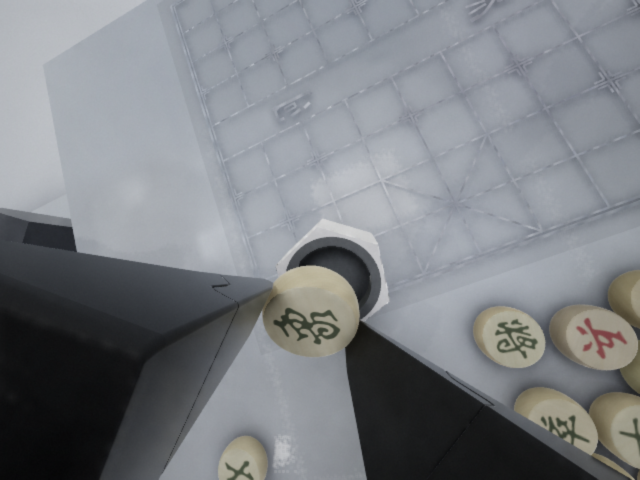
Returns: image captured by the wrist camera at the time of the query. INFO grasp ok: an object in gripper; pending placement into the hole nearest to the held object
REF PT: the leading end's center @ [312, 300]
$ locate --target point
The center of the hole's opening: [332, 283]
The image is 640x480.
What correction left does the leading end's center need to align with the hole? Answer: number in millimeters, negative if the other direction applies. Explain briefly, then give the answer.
Leading end at [312, 300], hole at [332, 283]
Gap along the axis ≈ 19.8 mm
Pushed straight in, it lands at [318, 282]
Its miss has a component of 13.9 px left
Scale that way ≈ 2.03 px/mm
Offset = 13.9 / 2.03 = 6.8 mm
=> -6.8
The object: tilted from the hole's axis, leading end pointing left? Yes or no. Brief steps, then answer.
Leading end at [312, 300]
10 mm back along its center line: [310, 318]
If it were straight, that would be at [309, 313]
The difference has a component of 2.0 px right
At about 2.7 px/mm, that's 2.0 / 2.7 = 0.7 mm
Its tail end leans asin(0.7 / 10) = 4° that way, so its leading end points left
=> yes
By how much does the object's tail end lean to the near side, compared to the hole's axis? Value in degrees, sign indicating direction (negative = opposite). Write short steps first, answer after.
Leading end at [312, 300]
10 mm back along its center line: [310, 318]
If it were straight, that would be at [309, 313]
The difference has a component of 5.1 px to the far side
At about 2.42 px/mm, that's 5.1 / 2.42 = 2.1 mm
Its tail end leans asin(2.1 / 10) = 12° that way, so its leading end points to the near side
=> -12
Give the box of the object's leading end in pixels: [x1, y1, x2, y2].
[270, 263, 355, 332]
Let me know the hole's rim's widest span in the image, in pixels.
78
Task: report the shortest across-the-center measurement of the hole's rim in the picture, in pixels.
72
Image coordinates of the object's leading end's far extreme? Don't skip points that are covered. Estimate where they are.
[306, 331]
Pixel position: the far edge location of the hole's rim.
[324, 317]
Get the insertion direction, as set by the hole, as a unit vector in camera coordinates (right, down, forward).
[0.10, -0.21, 0.97]
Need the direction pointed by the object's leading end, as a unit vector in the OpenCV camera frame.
[0.07, -0.42, 0.90]
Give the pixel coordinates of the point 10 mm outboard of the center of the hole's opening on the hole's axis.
[330, 292]
